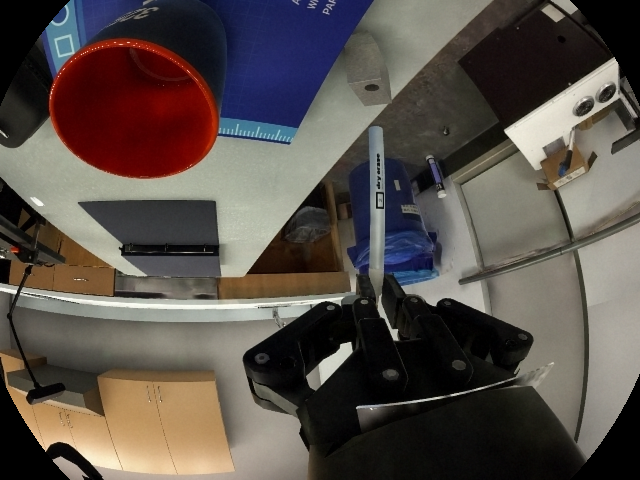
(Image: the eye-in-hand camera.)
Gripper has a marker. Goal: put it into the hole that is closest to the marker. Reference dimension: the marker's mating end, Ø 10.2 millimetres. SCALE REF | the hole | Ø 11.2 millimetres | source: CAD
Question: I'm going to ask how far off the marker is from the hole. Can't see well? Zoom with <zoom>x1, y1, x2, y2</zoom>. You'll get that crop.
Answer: <zoom>320, 60, 460, 200</zoom>
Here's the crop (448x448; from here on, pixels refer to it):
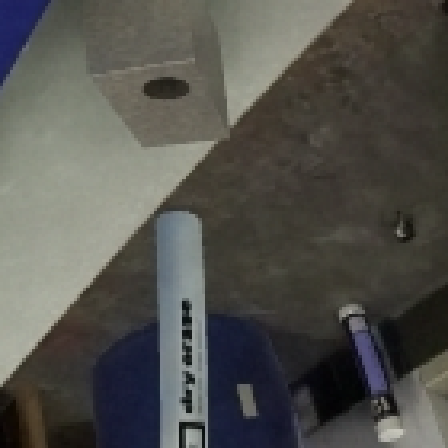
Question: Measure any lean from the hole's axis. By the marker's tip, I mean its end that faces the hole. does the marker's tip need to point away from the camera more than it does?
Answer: no
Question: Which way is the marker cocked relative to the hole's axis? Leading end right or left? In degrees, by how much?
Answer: 0 degrees
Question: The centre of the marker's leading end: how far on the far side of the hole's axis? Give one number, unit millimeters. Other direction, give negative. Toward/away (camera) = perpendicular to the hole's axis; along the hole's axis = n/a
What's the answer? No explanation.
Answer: 2
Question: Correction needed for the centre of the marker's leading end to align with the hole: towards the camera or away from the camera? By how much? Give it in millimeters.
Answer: towards, 2 mm
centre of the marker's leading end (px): (177, 219)
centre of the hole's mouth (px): (166, 89)
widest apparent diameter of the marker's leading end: 45 px
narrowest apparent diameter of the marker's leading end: 18 px
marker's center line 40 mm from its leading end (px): (183, 388)
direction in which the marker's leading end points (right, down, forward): [0.01, -1.00, -0.05]
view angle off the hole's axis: 61 degrees
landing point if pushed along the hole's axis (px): (167, 92)
